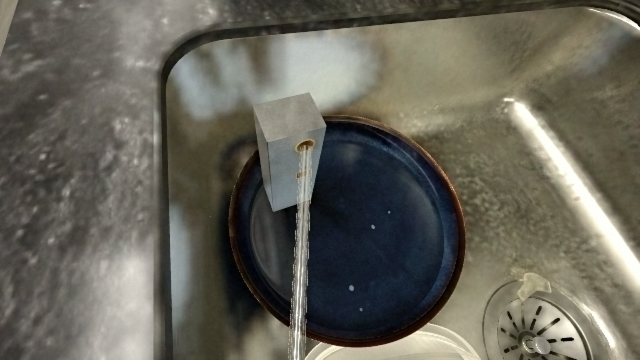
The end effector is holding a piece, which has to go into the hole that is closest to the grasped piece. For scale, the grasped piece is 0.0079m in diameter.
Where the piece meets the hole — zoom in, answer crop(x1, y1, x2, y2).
crop(250, 90, 350, 190)
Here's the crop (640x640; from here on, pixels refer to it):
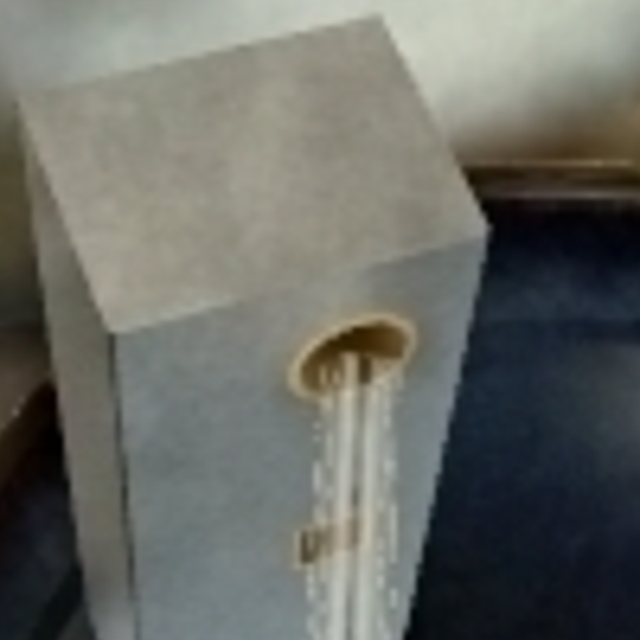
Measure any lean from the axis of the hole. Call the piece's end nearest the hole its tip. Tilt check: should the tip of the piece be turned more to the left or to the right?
left
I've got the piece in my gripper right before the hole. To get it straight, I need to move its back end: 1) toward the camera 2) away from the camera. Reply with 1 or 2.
2
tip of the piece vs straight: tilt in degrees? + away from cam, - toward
+6.0°
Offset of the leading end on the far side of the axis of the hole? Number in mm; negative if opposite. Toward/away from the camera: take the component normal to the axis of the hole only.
0
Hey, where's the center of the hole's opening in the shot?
[353, 359]
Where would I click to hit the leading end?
[361, 371]
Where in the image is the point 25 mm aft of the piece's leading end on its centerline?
[350, 592]
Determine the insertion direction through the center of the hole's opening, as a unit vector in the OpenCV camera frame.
[-0.38, -0.84, 0.39]
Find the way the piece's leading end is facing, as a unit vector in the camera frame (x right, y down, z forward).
[0.02, -0.90, 0.44]
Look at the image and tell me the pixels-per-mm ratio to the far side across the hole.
4.9
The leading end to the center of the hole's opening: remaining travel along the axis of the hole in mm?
2 mm
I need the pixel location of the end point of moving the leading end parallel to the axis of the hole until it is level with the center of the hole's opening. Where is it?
[354, 356]
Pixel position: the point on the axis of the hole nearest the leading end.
[360, 373]
